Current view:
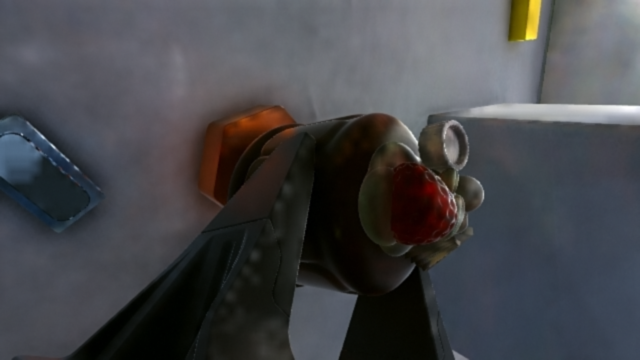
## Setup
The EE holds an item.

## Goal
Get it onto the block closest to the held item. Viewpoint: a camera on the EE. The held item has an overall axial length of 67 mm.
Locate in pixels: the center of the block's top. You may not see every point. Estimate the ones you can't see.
[270, 168]
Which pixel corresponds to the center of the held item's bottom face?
[299, 203]
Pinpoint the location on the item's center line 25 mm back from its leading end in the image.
[346, 202]
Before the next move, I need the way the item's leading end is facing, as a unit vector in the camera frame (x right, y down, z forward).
[-0.69, 0.06, 0.72]
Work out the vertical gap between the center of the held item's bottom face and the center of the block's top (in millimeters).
14
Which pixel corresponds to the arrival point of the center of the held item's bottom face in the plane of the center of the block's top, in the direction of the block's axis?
[278, 195]
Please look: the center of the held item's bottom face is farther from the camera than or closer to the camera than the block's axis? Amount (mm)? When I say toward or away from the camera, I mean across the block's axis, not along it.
9 mm farther
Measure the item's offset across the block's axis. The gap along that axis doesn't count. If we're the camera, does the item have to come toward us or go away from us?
toward us
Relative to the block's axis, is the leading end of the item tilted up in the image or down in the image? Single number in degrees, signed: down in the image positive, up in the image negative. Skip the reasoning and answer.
14
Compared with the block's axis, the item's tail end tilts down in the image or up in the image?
Up
